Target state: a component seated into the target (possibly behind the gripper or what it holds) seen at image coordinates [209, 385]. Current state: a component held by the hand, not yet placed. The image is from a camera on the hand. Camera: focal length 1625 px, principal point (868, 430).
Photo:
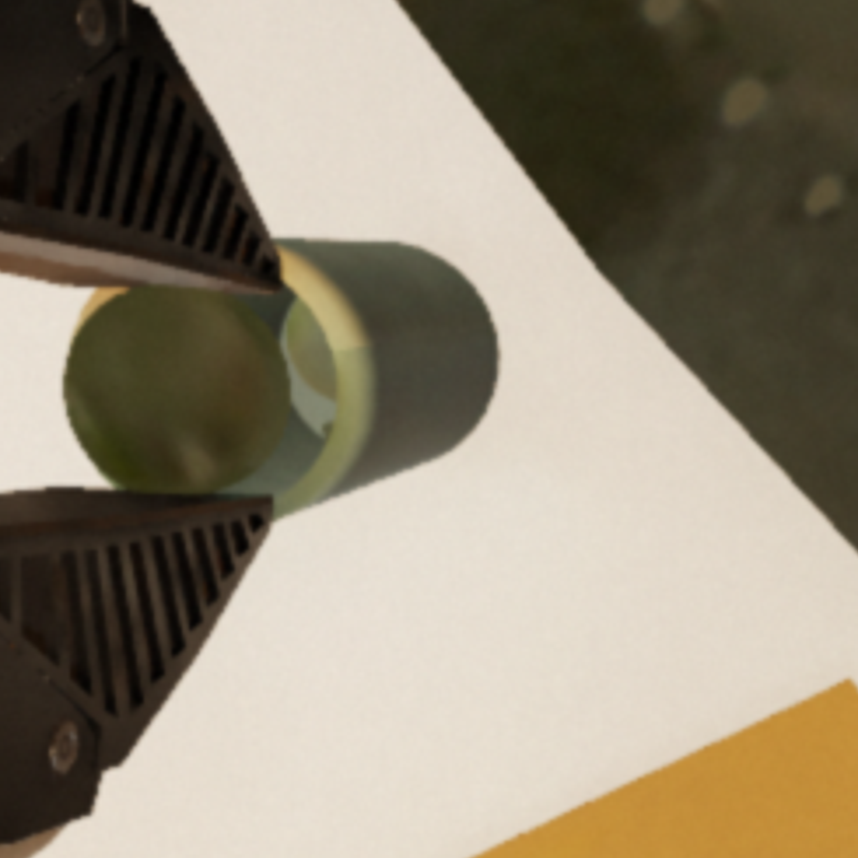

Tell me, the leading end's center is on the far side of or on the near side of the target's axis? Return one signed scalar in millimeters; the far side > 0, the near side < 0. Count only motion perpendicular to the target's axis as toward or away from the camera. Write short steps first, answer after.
Leading end at (192, 388), target at (209, 385)
Gap along the axis ≈ 4.4 mm
Pushed straight in, it lands at (208, 385)
Its miss has a component of 1.7 px to the far side
Scale that way ≈ 7.68 px/mm
Offset = 1.7 / 7.68 = 0.2 mm
=> 0.2
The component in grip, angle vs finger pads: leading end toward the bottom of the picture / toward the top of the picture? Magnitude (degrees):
up, 7°
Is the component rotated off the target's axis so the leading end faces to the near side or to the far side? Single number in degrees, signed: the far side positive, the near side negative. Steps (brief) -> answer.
If it were straight, the component would be seen about 26° from end-on
It's seen about 29° from end-on
Its tail end leans 29 - 26 = 3° to the far side, so its leading end points to the near side
=> -3
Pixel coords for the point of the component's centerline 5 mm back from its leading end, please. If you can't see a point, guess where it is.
(170, 391)
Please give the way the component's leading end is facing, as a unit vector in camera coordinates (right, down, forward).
[0.10, -0.11, 0.99]
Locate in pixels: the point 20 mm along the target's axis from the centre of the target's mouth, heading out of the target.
(130, 398)
